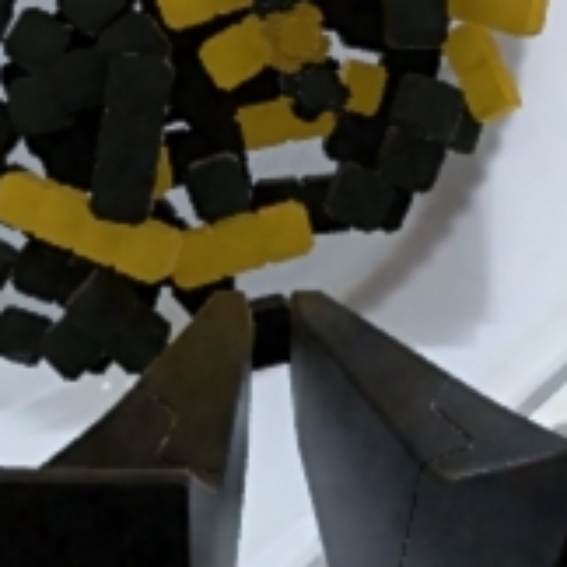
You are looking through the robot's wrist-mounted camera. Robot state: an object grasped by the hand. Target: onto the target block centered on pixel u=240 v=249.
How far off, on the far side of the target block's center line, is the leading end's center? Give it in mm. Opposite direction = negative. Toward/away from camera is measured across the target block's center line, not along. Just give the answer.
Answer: 10.6

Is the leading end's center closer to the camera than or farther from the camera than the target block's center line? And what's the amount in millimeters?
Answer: farther, 10.6 mm

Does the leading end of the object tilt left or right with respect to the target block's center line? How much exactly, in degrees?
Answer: left, 3°

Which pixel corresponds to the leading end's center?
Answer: x=265, y=324

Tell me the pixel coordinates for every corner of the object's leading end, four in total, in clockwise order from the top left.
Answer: x=230, y=303, x=288, y=290, x=299, y=344, x=242, y=357

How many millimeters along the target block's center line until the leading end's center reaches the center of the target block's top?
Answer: Hard to tell when looking along the axis: roughly 0 to 13 mm. A look from the side would help.

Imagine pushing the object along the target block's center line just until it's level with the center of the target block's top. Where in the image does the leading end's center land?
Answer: x=264, y=317

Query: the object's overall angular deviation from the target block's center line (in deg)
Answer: 3°
